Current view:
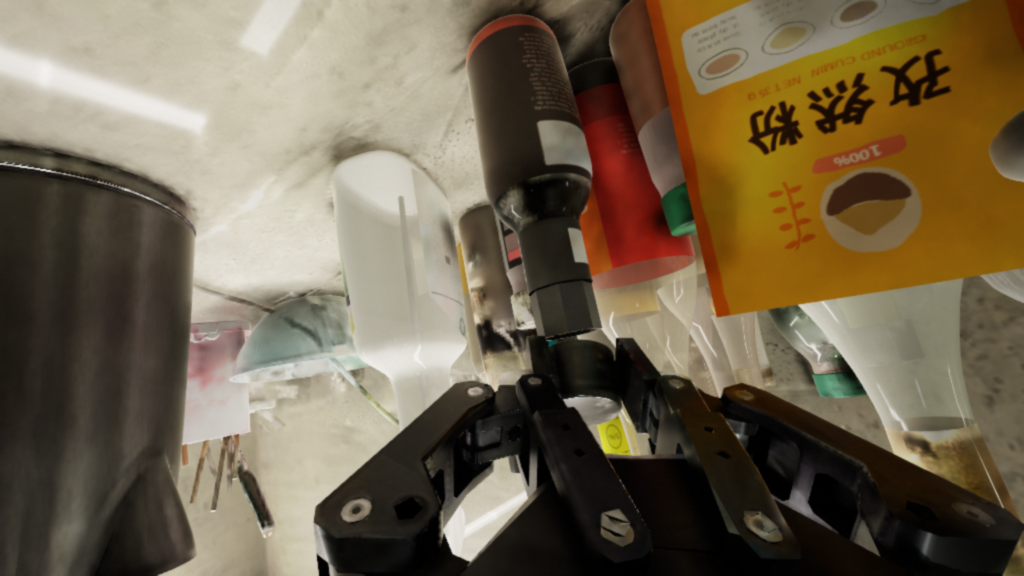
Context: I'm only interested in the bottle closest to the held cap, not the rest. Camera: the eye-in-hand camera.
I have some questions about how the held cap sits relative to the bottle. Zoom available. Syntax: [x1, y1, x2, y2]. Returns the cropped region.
[510, 310, 630, 430]
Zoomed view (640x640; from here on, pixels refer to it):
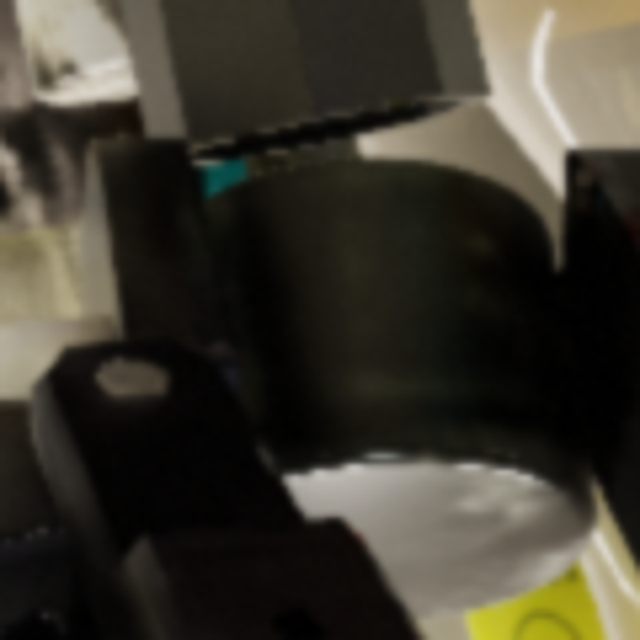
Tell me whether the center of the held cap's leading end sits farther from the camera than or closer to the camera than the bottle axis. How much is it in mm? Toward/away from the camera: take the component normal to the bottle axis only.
Unclear from this view: somewhere between 3.0 mm closer and 20.0 mm farther. A closer look or another angle would help.
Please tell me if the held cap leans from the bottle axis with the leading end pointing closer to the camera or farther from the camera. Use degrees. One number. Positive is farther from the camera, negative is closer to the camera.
28
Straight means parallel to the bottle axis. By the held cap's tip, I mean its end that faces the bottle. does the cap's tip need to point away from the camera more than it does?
no
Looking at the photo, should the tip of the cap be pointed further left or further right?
It should be pointed further left.
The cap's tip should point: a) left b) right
a
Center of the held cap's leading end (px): (349, 263)
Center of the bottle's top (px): (320, 132)
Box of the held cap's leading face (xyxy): [150, 155, 551, 356]
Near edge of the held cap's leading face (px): (335, 155)
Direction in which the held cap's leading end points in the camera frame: [-0.01, -0.77, 0.64]
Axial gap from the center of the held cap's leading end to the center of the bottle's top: 10.9 mm
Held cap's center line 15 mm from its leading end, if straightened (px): (390, 446)
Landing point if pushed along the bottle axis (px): (320, 134)
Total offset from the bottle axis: 2.4 mm
